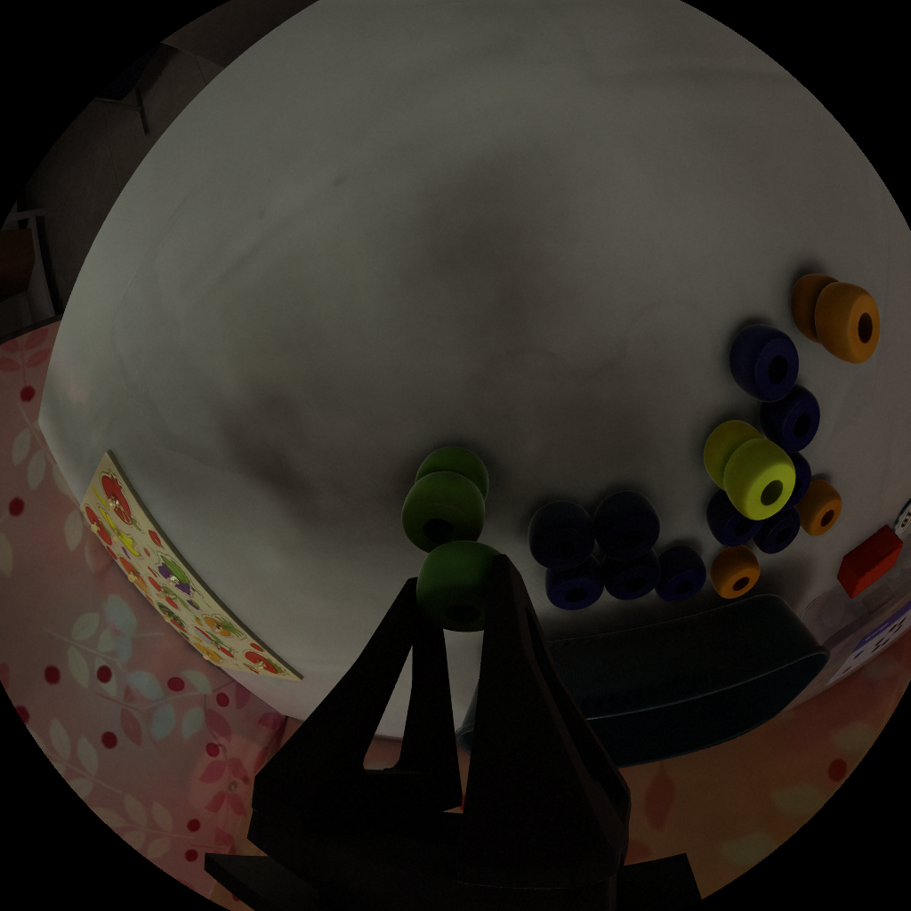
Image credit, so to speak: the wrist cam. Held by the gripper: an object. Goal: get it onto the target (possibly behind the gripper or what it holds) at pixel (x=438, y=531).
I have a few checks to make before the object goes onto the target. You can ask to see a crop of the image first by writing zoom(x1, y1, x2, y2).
zoom(360, 450, 590, 680)
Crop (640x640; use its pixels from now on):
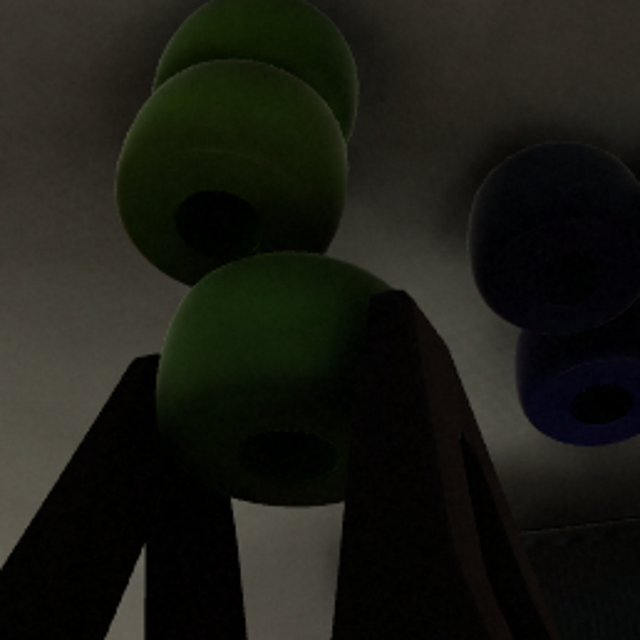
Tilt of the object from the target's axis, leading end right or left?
Left
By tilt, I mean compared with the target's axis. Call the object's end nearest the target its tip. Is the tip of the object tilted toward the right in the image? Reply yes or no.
no
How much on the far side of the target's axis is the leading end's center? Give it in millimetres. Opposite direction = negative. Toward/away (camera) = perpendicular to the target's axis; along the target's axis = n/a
3.4
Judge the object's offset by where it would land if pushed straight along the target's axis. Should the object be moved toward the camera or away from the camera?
toward the camera
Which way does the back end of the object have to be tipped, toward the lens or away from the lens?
Toward the lens
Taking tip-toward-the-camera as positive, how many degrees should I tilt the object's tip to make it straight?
-5 degrees
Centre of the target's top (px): x=218, y=226
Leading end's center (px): x=295, y=318
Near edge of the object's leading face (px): x=319, y=244
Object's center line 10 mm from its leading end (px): x=291, y=390
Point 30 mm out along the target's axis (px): x=159, y=424
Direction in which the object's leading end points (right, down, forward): [0.07, -0.56, 0.82]
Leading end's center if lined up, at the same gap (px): x=204, y=275
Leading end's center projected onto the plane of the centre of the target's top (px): x=305, y=267
